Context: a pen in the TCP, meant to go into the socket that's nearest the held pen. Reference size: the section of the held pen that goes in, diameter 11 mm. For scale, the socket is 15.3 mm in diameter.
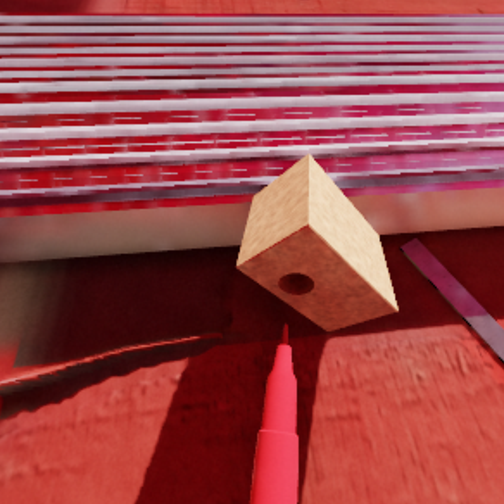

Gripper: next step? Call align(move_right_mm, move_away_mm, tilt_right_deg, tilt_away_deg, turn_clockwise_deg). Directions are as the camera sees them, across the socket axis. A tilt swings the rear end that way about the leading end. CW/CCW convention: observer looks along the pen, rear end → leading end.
align(3.1, 7.4, 0, -5, 0)
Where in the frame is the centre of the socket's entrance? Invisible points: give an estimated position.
(296, 284)
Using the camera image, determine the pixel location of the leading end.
(285, 323)
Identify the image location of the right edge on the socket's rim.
(314, 285)
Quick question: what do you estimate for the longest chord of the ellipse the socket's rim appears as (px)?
37 px
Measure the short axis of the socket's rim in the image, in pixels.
22 px
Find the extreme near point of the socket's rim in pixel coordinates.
(297, 273)
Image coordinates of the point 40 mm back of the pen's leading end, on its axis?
(275, 475)
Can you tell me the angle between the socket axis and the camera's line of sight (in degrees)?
53.4°
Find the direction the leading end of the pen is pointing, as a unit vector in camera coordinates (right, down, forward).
[0.11, -0.78, 0.62]
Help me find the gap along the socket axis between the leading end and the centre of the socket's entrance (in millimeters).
22.3 mm
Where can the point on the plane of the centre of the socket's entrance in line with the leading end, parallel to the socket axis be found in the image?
(289, 273)
